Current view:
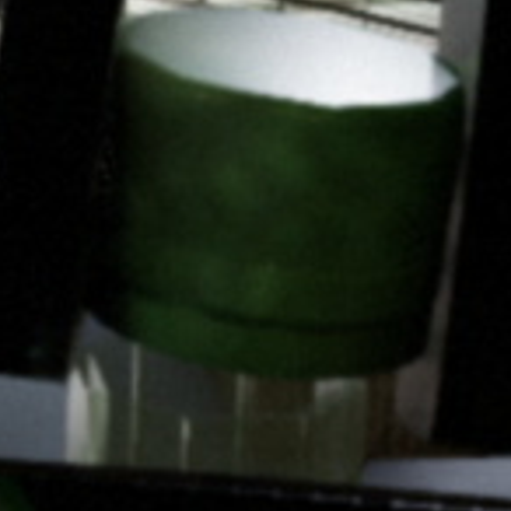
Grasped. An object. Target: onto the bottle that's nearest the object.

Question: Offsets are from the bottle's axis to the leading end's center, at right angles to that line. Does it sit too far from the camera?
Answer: No.

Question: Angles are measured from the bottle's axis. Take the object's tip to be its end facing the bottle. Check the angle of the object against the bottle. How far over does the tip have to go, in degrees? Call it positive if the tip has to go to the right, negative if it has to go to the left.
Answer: +5°

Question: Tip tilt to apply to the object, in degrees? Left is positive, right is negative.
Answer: -5°

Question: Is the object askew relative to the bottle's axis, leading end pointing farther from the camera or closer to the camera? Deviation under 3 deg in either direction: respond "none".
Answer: none

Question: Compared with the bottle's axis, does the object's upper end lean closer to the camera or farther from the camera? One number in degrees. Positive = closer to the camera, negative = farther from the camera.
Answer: 2

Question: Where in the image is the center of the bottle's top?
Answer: [216, 368]

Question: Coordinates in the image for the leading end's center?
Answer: [251, 304]

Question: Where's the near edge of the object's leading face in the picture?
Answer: [249, 377]

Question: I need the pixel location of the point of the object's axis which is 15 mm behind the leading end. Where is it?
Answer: [282, 93]

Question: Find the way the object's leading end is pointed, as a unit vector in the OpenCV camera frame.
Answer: [-0.12, 0.97, 0.22]

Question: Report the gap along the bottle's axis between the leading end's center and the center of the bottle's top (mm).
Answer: 5.6 mm

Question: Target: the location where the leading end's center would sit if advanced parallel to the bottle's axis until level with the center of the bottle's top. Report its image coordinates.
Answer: [248, 382]
